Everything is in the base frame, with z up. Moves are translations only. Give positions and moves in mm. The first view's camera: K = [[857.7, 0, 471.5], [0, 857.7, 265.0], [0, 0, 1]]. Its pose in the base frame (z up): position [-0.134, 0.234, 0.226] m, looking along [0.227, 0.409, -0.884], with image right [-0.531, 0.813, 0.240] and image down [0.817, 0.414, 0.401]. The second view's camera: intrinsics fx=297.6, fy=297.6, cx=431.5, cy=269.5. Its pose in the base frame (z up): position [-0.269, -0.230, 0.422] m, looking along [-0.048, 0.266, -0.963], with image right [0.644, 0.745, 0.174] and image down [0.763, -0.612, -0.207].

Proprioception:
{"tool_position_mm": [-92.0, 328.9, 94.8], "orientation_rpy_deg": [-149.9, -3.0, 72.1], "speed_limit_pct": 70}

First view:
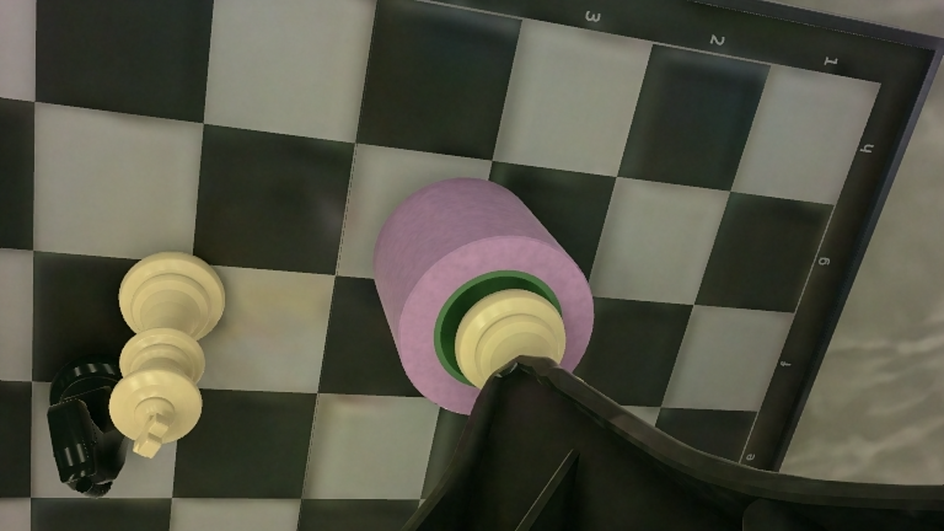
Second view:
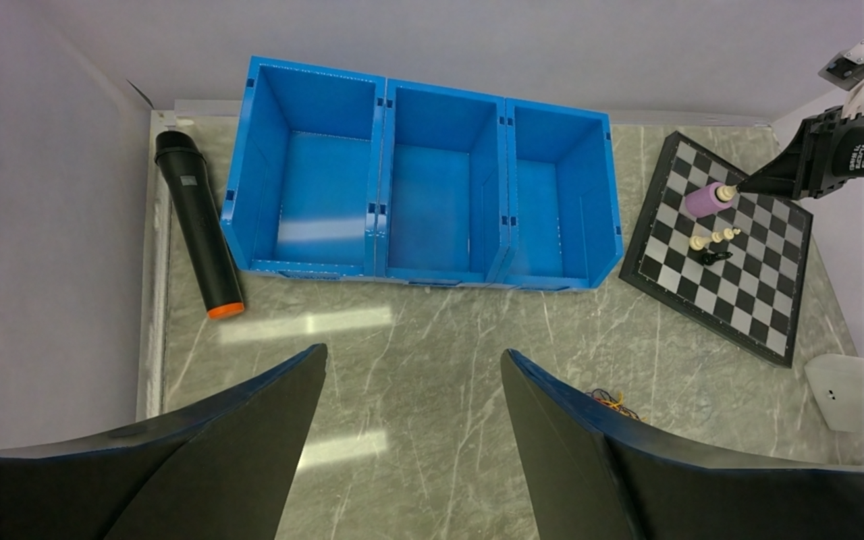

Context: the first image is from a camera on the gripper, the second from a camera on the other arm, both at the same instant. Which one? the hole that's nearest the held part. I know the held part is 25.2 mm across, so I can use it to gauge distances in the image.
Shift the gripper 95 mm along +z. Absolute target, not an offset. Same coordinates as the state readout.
[-92.0, 328.9, 189.8]

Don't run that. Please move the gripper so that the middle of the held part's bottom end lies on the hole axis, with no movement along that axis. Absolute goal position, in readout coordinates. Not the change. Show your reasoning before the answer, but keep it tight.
Now at [-92.0, 328.9, 94.8]
Move by [-0.4, -2.4, 0.0]
x: -92.0 - 0.4 = -92.4
y: 328.9 - 2.4 = 326.5
z: 94.8 + 0.0 = 94.8
Final answer: [-92.4, 326.5, 94.8]

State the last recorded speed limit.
70%
